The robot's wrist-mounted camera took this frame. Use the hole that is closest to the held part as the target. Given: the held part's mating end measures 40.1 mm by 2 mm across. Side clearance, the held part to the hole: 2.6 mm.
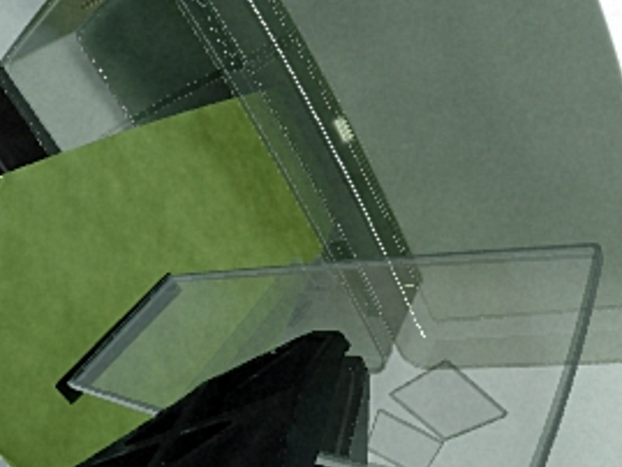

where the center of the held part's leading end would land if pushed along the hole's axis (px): x=116, y=328
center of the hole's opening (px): x=121, y=335
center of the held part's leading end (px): x=121, y=328
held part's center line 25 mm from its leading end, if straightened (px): x=174, y=332
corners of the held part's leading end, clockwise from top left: x=167, y=274, x=171, y=280, x=72, y=387, x=66, y=382
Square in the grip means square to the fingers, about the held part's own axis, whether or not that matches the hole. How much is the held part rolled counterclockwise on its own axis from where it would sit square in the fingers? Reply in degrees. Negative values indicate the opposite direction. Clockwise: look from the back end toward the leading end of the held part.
1
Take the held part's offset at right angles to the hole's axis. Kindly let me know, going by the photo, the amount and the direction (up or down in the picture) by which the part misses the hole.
Up, 1.7 mm
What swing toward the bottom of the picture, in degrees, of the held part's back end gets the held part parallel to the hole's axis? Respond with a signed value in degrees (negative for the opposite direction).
0
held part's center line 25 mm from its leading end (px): x=172, y=332
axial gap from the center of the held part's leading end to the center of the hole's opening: 3.0 mm
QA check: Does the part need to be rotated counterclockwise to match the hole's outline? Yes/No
No
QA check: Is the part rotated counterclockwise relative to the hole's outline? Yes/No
Yes
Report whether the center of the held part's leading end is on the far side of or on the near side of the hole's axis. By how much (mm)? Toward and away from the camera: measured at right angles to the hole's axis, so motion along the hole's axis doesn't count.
1.8 mm to the near side
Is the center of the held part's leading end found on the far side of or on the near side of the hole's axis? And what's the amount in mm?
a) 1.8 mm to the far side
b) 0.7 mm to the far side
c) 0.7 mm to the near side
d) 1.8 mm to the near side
d
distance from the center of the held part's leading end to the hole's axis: 2.5 mm
